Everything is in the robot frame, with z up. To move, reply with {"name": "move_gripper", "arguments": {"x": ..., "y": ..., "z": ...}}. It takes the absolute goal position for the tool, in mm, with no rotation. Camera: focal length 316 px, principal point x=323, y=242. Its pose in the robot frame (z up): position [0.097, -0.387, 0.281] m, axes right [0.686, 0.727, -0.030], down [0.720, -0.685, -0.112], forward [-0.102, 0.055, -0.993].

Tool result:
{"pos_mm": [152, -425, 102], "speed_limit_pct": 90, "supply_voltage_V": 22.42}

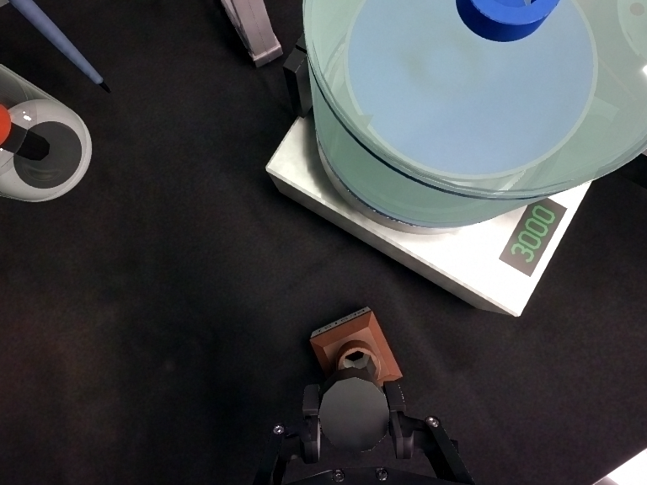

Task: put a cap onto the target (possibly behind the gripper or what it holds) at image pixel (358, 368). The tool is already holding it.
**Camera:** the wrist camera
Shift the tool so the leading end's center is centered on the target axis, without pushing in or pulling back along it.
{"name": "move_gripper", "arguments": {"x": 144, "y": -412, "z": 102}}
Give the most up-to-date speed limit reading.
90%
